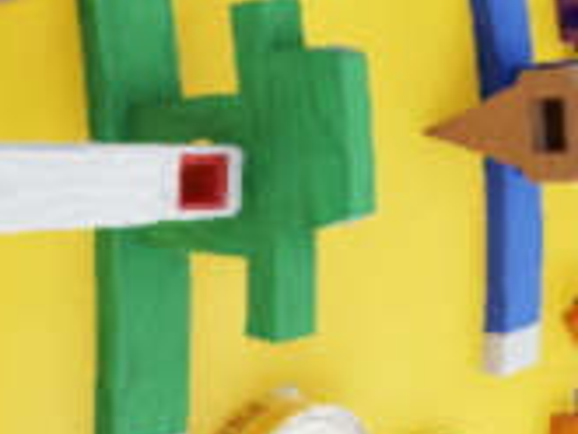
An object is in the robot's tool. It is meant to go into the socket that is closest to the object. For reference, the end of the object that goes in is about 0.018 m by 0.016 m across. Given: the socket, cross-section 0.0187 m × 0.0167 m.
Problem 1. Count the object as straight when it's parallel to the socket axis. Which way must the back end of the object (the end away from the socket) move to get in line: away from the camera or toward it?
Away from the camera
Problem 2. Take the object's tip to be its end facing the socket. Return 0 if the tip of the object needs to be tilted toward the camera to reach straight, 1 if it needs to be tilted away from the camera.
0
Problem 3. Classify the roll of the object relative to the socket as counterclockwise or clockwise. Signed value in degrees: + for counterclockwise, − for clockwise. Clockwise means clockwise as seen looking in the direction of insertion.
-4
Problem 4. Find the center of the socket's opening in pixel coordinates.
(547, 125)
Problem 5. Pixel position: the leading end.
(224, 178)
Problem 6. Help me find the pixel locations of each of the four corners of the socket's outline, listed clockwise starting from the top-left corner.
(528, 99), (562, 96), (566, 152), (532, 153)
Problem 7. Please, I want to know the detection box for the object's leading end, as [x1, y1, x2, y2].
[205, 147, 244, 211]
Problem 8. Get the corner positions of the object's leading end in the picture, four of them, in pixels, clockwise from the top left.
(207, 147), (244, 149), (241, 211), (205, 206)
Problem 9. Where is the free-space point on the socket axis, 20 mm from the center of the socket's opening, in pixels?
(520, 130)
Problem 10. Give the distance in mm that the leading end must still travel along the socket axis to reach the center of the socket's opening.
Unclear from this far: probably 146 to 189 mm. A closer look would settle it.
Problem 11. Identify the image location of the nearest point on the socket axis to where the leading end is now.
(229, 177)
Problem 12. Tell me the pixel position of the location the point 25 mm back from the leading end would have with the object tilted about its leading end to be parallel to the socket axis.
(154, 188)
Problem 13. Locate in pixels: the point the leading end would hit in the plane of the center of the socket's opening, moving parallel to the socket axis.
(542, 126)
